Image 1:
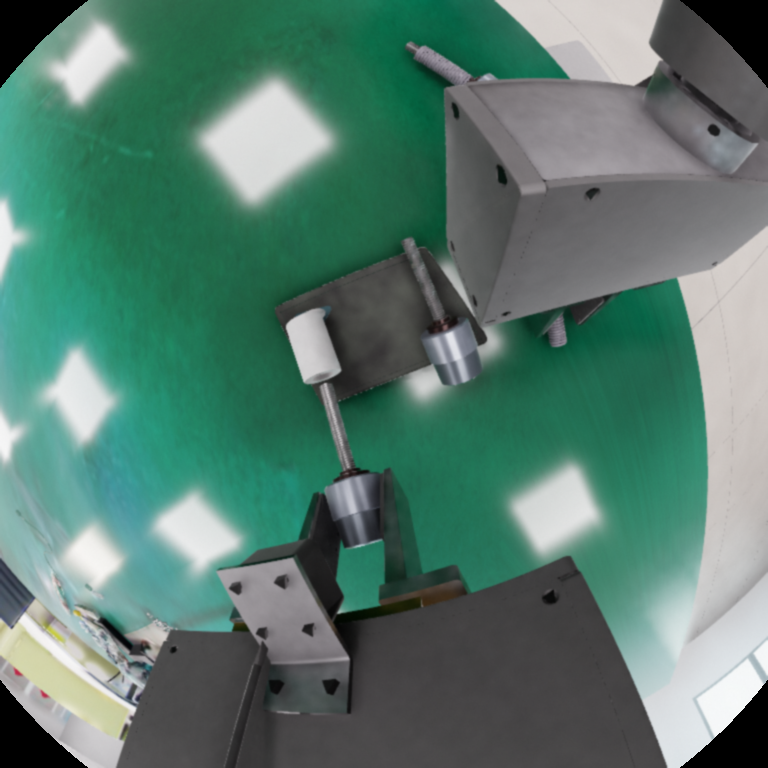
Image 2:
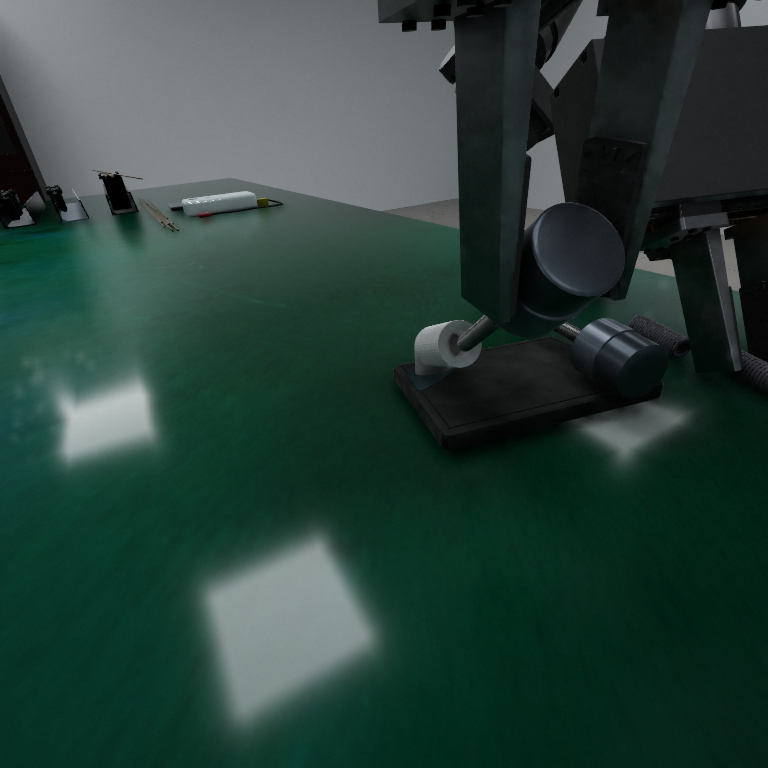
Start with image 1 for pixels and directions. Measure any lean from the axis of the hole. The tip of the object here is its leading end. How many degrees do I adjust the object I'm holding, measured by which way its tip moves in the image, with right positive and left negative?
-5°

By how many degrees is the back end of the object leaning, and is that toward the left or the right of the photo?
5°, toward the left.

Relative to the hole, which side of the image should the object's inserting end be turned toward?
Left

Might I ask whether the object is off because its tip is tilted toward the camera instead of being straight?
No
